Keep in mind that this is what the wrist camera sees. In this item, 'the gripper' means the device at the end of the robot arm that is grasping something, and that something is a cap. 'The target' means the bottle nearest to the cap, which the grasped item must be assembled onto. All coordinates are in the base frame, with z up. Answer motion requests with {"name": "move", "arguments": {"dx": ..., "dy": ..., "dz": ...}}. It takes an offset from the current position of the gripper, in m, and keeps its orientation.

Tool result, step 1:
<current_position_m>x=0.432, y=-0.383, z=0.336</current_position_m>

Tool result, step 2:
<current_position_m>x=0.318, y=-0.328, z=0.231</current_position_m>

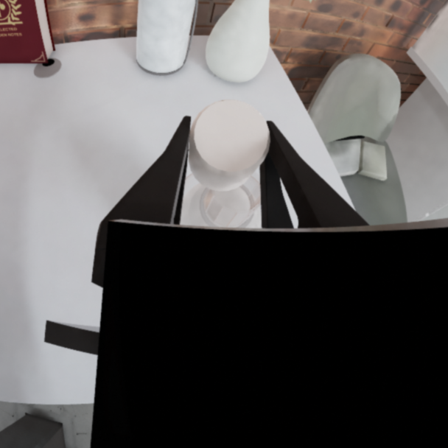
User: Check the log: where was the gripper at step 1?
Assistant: x=0.432, y=-0.383, z=0.336
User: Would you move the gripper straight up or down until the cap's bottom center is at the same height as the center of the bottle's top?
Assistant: {"name": "move", "arguments": {"dx": 0.000, "dy": 0.000, "dz": -0.016}}
